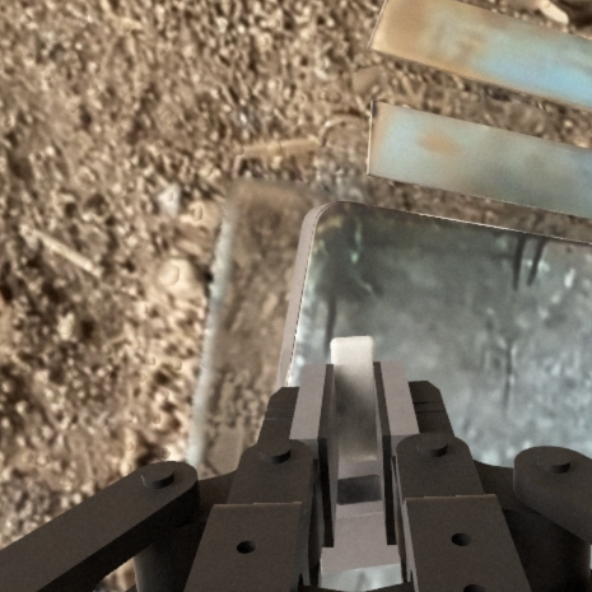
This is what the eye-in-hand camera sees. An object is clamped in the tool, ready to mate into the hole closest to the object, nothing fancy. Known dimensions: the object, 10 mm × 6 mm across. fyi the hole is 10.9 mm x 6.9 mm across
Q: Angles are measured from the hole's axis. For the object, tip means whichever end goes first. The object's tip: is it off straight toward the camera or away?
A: Toward, by 27.1°.
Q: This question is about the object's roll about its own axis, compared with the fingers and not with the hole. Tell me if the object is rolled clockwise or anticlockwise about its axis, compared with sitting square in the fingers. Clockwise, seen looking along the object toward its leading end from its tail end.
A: anticlockwise
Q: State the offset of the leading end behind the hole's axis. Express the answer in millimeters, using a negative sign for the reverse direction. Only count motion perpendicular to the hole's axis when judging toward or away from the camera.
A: +2.4
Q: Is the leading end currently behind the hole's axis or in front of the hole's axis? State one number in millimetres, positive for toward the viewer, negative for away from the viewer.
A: -2.4
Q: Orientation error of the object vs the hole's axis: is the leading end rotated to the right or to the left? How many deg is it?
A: right, 0.2°
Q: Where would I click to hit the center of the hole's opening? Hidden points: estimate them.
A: [358, 489]
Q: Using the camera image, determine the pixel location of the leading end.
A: [359, 458]
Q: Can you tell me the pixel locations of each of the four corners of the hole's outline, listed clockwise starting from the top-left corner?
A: [333, 480], [379, 475], [384, 499], [336, 504]
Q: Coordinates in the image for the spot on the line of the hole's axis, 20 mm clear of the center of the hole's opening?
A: [355, 428]
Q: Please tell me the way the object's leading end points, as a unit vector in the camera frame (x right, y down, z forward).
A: [0.06, 0.99, 0.10]
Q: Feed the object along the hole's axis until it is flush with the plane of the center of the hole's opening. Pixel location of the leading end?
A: [360, 481]
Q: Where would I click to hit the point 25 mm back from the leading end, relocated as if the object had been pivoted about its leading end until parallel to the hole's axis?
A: [355, 376]
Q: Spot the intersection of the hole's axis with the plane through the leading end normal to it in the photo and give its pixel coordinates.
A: [357, 467]
